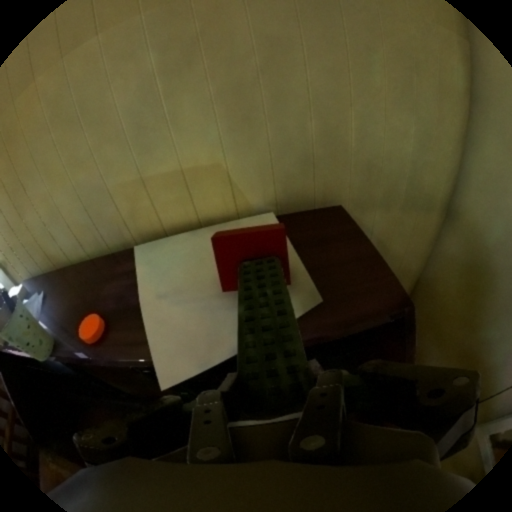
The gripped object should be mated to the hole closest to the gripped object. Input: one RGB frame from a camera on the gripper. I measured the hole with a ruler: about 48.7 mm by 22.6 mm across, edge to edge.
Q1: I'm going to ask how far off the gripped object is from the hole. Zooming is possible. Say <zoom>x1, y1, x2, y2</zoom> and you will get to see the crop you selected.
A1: <zoom>120, 190, 350, 420</zoom>
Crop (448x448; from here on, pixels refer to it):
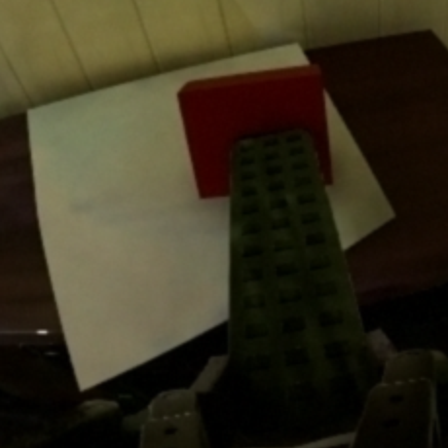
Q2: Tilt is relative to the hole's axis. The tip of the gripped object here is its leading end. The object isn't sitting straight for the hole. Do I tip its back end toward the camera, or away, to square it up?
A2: Toward
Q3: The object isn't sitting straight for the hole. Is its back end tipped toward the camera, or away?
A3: Away
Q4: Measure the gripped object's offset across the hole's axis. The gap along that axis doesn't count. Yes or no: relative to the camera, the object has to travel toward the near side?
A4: No
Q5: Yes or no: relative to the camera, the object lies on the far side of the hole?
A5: No
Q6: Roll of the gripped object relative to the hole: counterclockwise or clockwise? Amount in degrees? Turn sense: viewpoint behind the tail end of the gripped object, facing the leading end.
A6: Counterclockwise, 3°
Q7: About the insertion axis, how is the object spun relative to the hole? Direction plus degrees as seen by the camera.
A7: CCW 3°
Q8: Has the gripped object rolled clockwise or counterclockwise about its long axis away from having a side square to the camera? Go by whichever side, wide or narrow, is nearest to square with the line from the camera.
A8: Counterclockwise
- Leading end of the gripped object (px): (272, 146)
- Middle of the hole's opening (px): (274, 148)
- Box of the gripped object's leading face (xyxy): [237, 128, 306, 163]
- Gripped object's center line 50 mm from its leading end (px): (279, 201)
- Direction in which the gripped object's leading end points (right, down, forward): [-0.05, -0.50, 0.86]
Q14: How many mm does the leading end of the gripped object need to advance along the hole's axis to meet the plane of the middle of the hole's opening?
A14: Can't tell exactly at this size: roughly 4 to 31 mm. A closer look would settle it.
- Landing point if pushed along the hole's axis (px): (272, 138)
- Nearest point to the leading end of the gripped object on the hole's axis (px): (274, 156)
